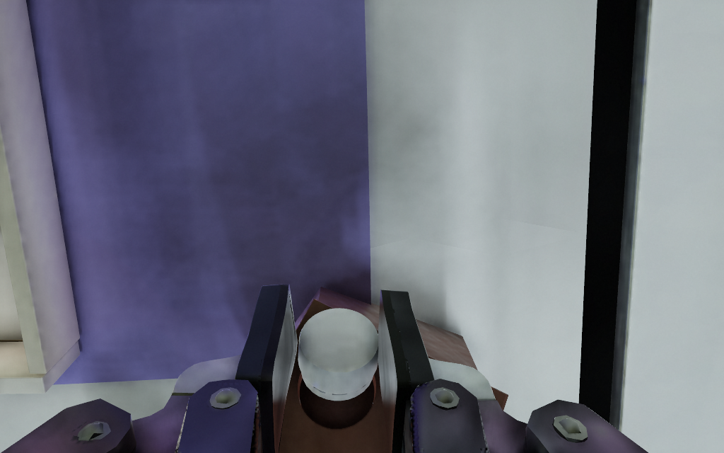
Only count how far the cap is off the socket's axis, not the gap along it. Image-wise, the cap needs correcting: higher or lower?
Lower

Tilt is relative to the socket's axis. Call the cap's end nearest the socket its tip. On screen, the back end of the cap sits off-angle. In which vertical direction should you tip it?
Down

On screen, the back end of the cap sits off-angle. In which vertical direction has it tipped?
Up

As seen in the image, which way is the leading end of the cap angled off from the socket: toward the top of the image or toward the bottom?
bottom
